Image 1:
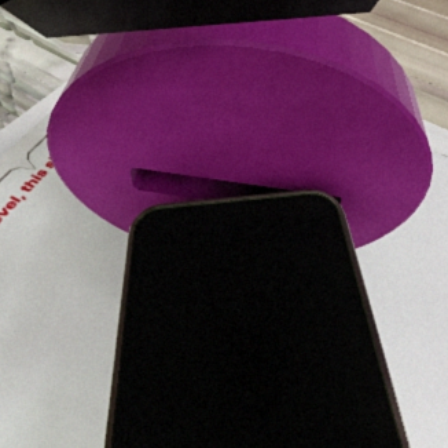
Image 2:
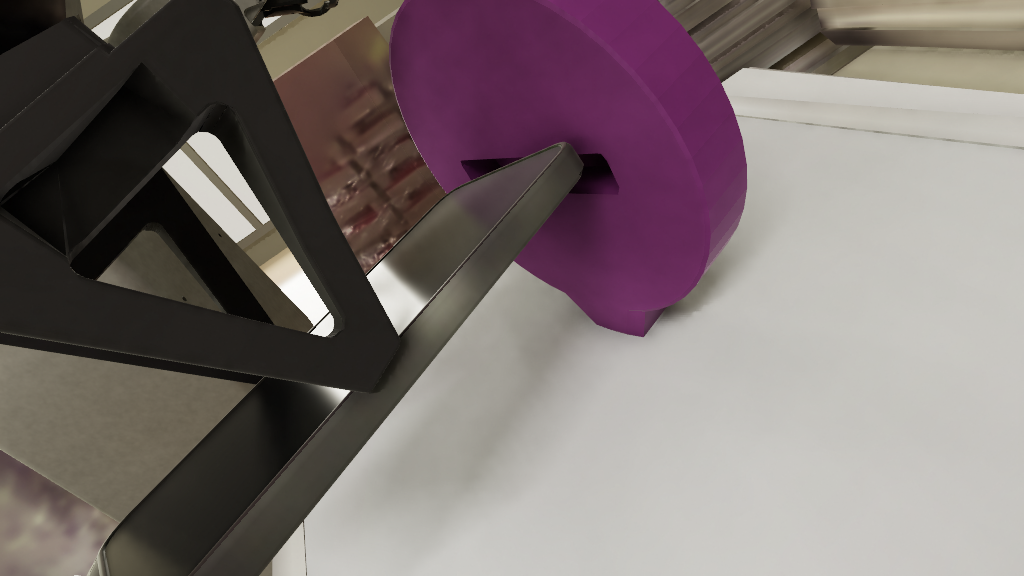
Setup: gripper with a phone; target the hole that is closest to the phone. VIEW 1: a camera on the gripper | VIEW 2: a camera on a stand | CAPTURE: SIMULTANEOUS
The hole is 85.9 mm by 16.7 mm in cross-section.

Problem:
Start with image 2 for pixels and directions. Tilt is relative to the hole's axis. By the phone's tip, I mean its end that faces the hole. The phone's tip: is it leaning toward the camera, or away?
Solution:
away

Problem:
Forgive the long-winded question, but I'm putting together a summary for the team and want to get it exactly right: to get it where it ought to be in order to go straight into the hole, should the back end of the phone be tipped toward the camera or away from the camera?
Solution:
Away

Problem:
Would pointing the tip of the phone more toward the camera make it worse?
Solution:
No

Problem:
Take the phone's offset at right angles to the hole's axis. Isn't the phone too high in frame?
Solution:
Yes

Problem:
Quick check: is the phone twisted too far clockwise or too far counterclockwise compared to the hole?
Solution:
counterclockwise

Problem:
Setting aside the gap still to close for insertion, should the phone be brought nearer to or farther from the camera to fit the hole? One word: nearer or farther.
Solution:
farther

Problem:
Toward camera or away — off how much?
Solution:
2 mm toward the camera.
